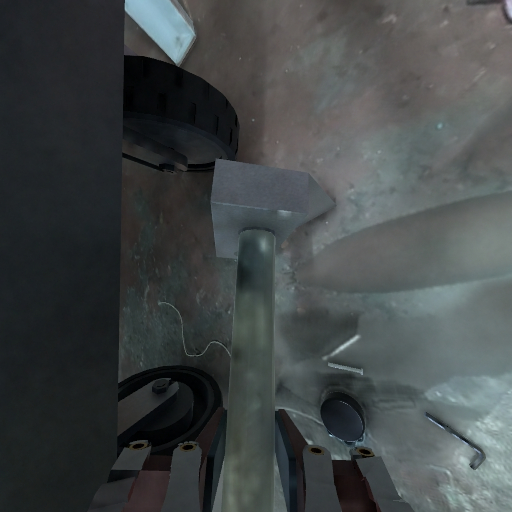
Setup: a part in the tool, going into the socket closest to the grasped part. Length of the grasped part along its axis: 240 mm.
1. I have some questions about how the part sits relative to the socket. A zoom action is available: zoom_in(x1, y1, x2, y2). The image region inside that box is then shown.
zoom_in(140, 180, 360, 400)
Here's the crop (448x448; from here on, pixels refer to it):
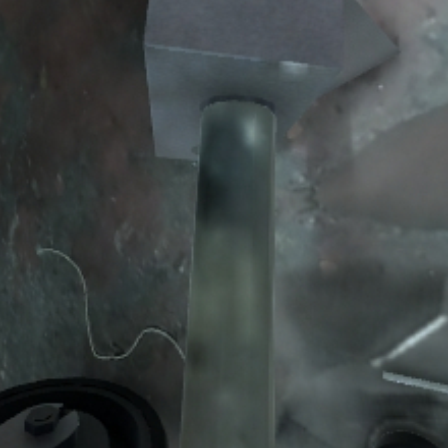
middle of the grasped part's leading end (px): (238, 112)
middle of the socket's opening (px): (238, 110)
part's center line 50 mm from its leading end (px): (230, 248)
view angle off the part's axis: 69.5°
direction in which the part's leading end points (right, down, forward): [0.06, -0.96, 0.26]
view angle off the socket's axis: 69.1°
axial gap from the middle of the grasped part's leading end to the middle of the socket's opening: 3.5 mm
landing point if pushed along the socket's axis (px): (239, 104)
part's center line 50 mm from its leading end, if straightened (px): (230, 248)
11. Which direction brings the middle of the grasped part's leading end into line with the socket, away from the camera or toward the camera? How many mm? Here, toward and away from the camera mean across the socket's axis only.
Can't tell exactly from this view: probably between 0.0 mm and 10.0 mm away. I'd look again from closer, or from another side.
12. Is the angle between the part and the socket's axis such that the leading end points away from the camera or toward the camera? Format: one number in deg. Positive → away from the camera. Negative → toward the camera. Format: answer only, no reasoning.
0.0
